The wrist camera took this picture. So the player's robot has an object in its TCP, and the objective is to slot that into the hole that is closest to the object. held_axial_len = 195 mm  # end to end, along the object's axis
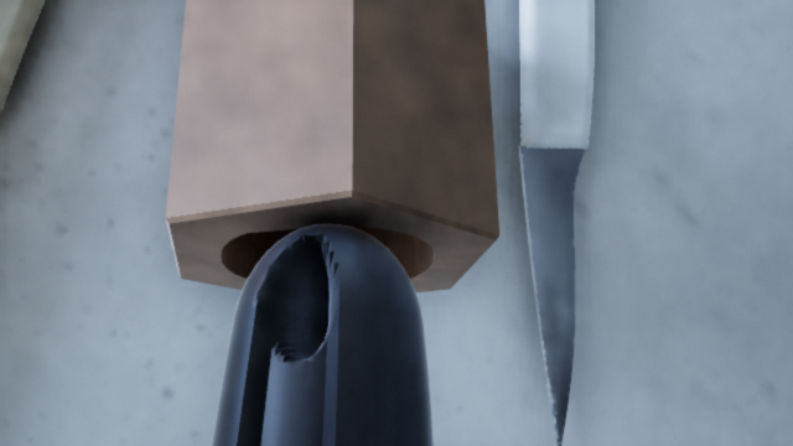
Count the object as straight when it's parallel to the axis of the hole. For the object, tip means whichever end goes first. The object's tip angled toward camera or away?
toward
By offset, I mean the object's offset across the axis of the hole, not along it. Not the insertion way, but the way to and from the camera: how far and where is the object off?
13 mm too close to the camera
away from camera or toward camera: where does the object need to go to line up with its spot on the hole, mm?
away from camera, 13 mm
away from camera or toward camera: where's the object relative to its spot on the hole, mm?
toward camera, 13 mm
